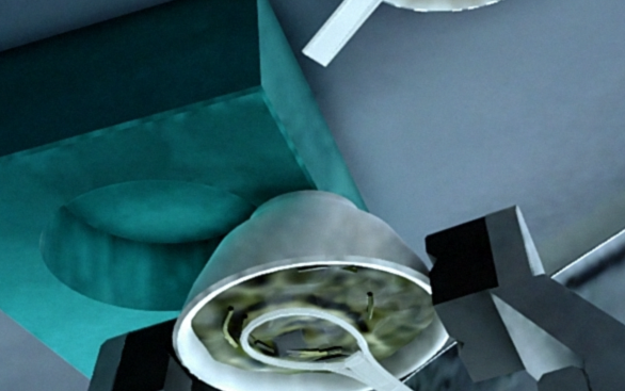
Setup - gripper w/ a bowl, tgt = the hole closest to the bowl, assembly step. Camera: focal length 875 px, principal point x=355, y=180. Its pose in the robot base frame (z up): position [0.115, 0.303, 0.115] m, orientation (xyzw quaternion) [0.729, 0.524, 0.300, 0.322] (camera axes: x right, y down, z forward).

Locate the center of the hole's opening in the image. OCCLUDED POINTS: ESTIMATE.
x=163, y=252

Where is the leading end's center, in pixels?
x=305, y=226

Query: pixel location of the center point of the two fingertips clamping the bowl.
x=320, y=295

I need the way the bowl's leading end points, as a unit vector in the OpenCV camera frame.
[-0.11, -0.76, 0.64]

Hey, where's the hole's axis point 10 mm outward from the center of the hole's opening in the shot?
x=161, y=300

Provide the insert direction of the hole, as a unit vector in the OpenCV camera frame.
[-0.10, -0.78, 0.61]

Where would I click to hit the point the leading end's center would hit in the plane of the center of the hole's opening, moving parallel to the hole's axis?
x=303, y=205

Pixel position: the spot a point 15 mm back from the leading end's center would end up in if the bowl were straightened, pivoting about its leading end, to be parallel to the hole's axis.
x=311, y=303

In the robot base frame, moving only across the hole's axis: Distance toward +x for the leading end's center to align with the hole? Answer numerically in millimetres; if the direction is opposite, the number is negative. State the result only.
3.4

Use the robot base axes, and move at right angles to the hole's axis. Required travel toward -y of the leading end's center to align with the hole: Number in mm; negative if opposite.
27.8

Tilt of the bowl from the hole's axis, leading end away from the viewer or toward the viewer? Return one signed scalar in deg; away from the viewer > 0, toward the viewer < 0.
2

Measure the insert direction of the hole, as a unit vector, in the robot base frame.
[0.00, 0.00, -1.00]

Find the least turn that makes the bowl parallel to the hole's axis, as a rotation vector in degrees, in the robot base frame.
[1, 2, 0]

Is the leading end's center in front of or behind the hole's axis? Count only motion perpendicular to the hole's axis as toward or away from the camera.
in front

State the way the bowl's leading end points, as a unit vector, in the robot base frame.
[0.03, -0.02, -1.00]
